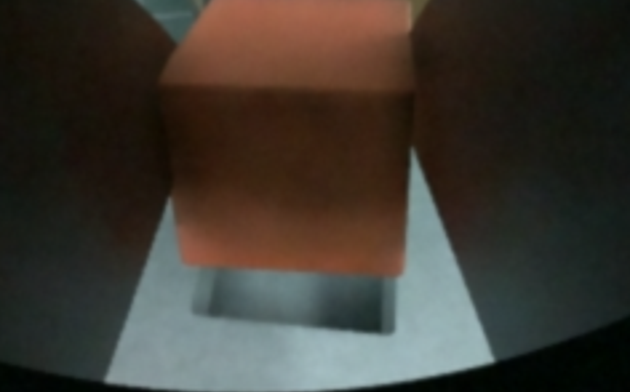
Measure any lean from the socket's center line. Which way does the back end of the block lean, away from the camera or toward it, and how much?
Away from the camera, 21 degrees.

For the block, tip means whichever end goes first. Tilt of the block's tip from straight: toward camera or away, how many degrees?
Toward, 21°

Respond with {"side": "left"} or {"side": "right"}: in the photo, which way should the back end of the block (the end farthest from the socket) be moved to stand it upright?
{"side": "right"}

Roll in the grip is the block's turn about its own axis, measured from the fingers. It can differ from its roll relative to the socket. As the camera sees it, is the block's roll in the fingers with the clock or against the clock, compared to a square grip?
with the clock

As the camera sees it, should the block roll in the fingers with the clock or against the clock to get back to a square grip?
against the clock

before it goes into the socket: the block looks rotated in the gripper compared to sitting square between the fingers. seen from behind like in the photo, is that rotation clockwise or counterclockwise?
clockwise
